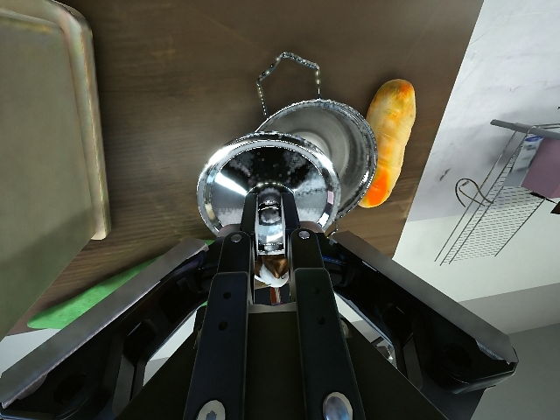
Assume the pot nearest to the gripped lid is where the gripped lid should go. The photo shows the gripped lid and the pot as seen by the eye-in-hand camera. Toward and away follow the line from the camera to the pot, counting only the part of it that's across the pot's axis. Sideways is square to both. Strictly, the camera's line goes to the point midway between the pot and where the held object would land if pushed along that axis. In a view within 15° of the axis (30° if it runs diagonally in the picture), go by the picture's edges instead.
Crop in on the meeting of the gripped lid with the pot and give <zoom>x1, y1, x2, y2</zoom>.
<zoom>30, 20, 370, 360</zoom>
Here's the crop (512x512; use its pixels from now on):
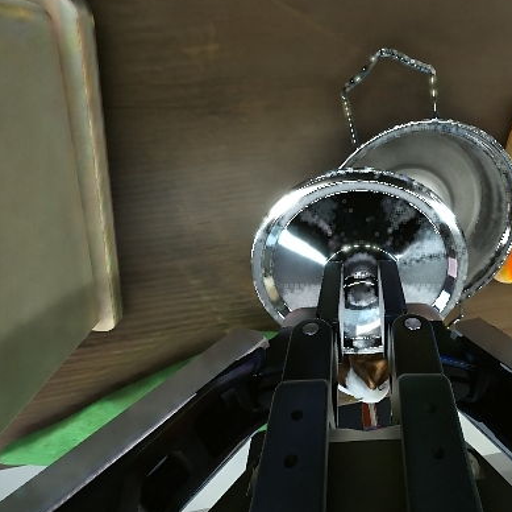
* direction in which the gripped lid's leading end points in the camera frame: [-0.06, -0.57, 0.82]
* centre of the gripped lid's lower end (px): (361, 275)
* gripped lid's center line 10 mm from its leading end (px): (361, 288)
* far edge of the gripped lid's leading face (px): (390, 336)
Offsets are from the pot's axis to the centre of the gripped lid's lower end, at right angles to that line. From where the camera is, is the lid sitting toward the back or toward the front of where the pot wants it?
back
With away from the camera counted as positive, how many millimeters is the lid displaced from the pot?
2.8 mm
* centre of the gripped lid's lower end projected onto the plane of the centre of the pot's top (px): (359, 268)
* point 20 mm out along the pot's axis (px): (434, 259)
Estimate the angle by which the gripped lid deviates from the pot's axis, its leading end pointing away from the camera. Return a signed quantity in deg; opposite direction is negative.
2
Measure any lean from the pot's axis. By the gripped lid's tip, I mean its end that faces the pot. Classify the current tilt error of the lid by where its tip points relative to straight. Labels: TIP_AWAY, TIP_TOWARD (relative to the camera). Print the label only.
TIP_AWAY
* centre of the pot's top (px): (421, 238)
